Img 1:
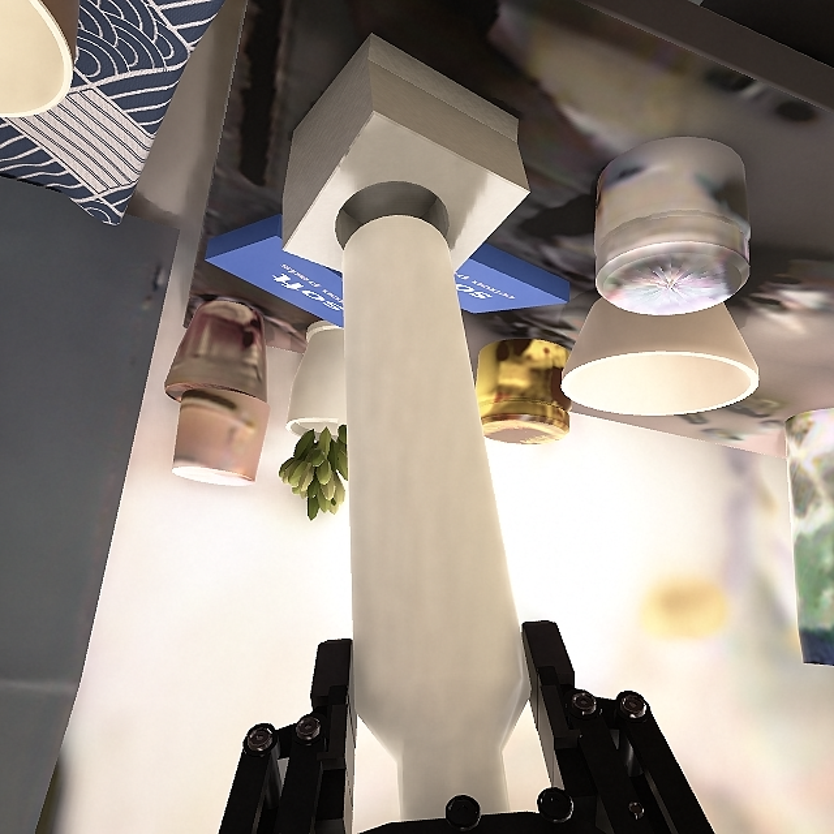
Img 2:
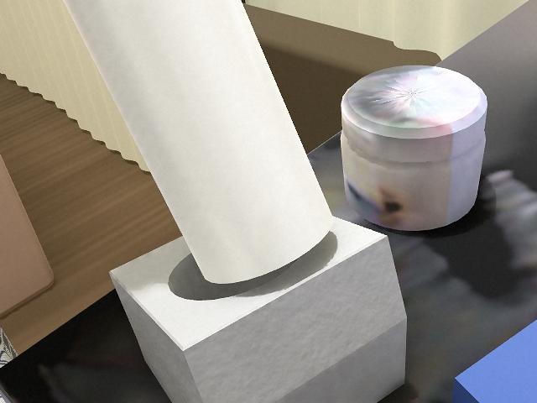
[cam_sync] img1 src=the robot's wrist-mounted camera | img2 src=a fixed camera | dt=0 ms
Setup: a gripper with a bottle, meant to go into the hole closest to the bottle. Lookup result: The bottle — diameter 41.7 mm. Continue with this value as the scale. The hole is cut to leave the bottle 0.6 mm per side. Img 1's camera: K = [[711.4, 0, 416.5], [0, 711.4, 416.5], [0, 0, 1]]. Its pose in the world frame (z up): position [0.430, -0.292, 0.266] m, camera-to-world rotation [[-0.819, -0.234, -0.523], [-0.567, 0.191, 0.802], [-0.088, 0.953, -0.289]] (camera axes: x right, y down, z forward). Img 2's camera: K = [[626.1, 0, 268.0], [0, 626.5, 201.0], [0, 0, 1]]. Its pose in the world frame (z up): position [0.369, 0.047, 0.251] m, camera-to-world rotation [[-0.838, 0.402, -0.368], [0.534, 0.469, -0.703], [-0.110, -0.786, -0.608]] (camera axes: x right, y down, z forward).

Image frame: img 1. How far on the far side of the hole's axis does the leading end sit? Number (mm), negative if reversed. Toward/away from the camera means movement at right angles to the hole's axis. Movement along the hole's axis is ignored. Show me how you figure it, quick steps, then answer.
Img 1: leading end at (396, 261), hole at (392, 227)
Img 2: leading end at (266, 243), hole at (235, 260)
Let g be the gap along the axis, d the offset away from img 1's camera, and s the offset to the right in img 1
s ≈ 0.0 mm
In img 1 it looks 12.8 mm out along the axis: 0.68 g + 0.73 d = 12.8
In img 2 it looks 1.8 mm out along the axis: 0.91 g - 0.23 d + 0.35 s = 1.8
Solving: g = 5.2 mm, d = 12.7 mm
Final answer: 12.7
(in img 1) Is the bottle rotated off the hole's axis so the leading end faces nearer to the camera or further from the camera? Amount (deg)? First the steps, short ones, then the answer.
If it were straight, the bottle would be seen about 46° from end-on
It's seen about 38° from end-on
Its tail end leans 46 - 38 = 8° nearer to the camera, so its leading end points further from the camera
Final answer: 8° further
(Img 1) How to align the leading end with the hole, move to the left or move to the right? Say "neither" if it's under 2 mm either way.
neither
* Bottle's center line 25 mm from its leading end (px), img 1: (400, 304)
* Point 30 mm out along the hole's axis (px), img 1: (399, 287)
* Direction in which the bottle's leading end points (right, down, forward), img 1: [-0.09, -0.76, 0.64]
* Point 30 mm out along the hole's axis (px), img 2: (204, 171)
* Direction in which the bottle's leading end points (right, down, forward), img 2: [0.40, 0.87, 0.29]
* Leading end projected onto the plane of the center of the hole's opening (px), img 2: (271, 258)
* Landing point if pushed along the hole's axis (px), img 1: (395, 252)
